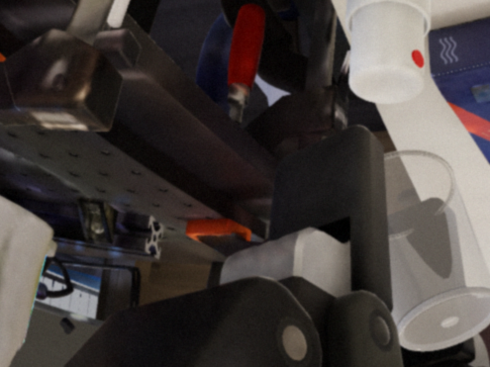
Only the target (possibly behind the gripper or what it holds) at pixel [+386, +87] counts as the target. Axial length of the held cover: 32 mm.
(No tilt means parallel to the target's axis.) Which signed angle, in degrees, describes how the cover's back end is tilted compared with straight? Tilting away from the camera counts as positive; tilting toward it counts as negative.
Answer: -23.8°
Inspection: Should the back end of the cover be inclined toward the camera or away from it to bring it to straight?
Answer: The back end should be inclined 23.8° away from the camera.
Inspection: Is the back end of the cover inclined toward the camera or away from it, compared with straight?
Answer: The back end is inclined 23.8° toward the camera.
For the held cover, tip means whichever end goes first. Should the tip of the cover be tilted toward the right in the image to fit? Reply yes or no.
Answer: yes
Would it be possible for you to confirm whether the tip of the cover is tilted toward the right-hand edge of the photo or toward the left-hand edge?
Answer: It is tilted toward the left-hand edge.
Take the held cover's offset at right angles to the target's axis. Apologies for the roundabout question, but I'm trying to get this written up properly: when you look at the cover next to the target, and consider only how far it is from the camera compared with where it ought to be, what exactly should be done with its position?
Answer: Move it farther from the camera
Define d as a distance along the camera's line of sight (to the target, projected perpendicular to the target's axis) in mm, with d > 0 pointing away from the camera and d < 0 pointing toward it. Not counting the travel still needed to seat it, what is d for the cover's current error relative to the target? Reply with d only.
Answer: -1.8
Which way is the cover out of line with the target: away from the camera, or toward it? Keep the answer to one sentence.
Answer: It is out of line toward the camera.
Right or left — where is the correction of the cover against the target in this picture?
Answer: Left
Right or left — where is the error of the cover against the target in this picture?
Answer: Right
